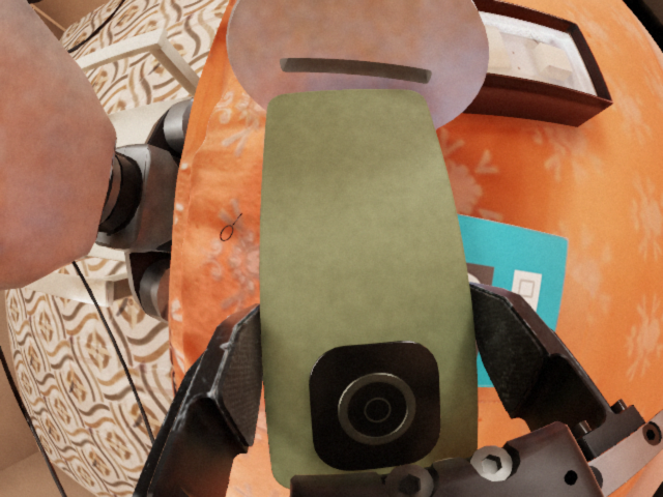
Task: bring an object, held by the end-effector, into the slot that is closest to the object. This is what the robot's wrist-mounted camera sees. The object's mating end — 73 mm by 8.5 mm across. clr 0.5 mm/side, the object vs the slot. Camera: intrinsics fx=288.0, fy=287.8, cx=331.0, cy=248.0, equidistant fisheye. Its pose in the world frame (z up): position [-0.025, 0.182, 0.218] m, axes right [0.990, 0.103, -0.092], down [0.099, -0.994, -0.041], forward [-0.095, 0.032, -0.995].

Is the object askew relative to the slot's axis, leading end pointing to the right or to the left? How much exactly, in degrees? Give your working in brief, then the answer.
Leading end at (346, 94)
50 mm back along its center line: (357, 185)
If it were straight, that would be at (333, 185)
The difference has a component of 23.5 px to the right
At about 2.64 px/mm, that's 23.5 / 2.64 = 8.9 mm
Its back end leans asin(8.9 / 50) = 10° that way, so its leading end points to the left
Answer: Left, 10°
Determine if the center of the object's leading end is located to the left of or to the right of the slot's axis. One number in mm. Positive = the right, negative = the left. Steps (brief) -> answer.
Leading end at (346, 94), slot at (355, 67)
Gap along the axis ≈ 14.5 mm
Pushed straight in, it lands at (349, 75)
Its miss has a component of 4.8 px to the left
Scale that way ≈ 2.06 px/mm
Offset = 4.8 / 2.06 = 2.3 mm
Answer: -2.3
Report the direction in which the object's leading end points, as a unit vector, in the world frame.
[-0.18, 0.96, -0.23]
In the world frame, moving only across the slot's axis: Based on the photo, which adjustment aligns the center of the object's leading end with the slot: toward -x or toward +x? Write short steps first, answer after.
Move to the right ≈ 2.4 mm, along [0.99, -0.02, -0.10]
Move away from the viewer ≈ -5.6 mm, along [-0.11, -0.23, -0.97]
x: 2.4 × 0.99 + -5.6 × -0.11 = 3.0 mm
Answer: +x
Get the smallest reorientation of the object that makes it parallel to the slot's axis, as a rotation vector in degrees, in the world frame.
[0, -2, -10]
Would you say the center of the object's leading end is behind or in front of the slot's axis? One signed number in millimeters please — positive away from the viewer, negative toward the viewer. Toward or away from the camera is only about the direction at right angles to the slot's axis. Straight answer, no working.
5.6
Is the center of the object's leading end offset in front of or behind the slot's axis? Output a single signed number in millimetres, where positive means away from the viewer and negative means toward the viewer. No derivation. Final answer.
5.6
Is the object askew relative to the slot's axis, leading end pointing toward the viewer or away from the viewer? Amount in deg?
Away, 1°
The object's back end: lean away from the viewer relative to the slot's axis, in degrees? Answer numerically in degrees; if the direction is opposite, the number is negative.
-1
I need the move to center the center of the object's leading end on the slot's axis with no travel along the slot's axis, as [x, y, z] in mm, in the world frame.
[2.9, 1.2, 5.1]
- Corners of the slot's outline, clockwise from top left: (278, 58), (432, 70), (428, 84), (281, 72)
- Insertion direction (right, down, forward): [0.12, -0.96, 0.26]
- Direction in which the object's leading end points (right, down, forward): [-0.06, -0.96, 0.28]
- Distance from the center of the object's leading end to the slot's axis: 6.0 mm
